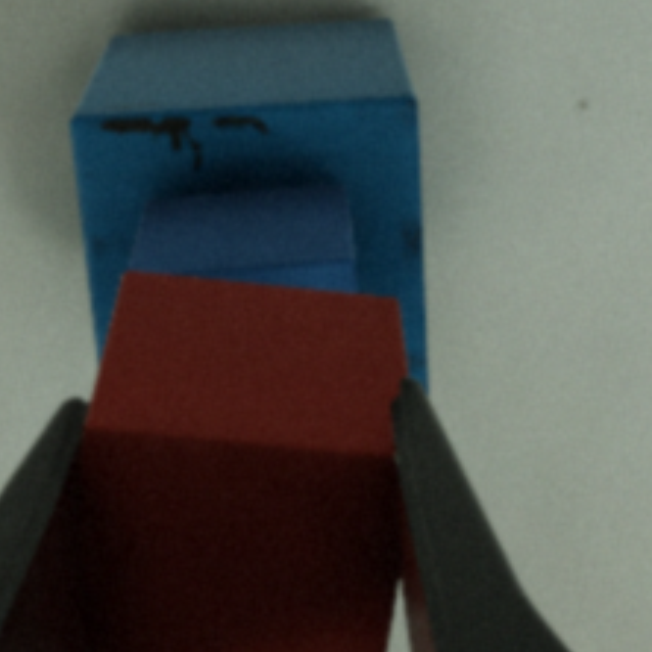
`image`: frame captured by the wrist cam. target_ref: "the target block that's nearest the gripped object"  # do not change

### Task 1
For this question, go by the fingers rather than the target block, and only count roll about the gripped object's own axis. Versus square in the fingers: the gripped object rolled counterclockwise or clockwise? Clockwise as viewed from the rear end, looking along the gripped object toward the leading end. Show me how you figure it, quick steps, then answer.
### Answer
Across its leading end, its midline runs from (114, 389) to (380, 415)
Square in the fingers, that would run from (114, 410) to (381, 394)
So it's rolled about 10° clockwise
Final answer: Clockwise
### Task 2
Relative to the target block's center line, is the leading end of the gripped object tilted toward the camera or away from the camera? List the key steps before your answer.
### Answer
If it were straight, the gripped object would be seen about 29° from end-on
It's seen about 33° from end-on
Its rear end leans 33 - 29 = 4° away from the camera, so its leading end points toward the camera
Final answer: Toward
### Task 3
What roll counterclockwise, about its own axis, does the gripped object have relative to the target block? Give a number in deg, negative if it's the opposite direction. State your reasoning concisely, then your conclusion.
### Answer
Across its leading end, its midline runs from (114, 389) to (380, 415)
Matched to the target block, that would run from (114, 411) to (381, 392)
So it's rolled about 11° clockwise
Final answer: -11
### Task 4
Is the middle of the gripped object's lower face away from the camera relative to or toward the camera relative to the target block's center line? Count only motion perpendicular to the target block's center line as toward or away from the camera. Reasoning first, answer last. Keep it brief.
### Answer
Leading end at (248, 402), target block at (249, 373)
Gap along the axis ≈ 30.2 mm
Pushed straight on, it lands at (256, 286)
Its miss has a component of 87.8 px toward the camera
Scale that way ≈ 7.1 px/mm
Offset = 87.8 / 7.1 = 12.4 mm
Final answer: Toward
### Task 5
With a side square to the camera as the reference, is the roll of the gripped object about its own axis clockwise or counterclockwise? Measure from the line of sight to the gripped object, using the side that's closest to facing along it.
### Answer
Clockwise
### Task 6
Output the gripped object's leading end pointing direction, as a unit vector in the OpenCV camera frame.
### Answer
[-0.01, -0.38, 0.93]
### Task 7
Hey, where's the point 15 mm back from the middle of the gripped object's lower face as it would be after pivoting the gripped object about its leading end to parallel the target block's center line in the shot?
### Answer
(242, 478)
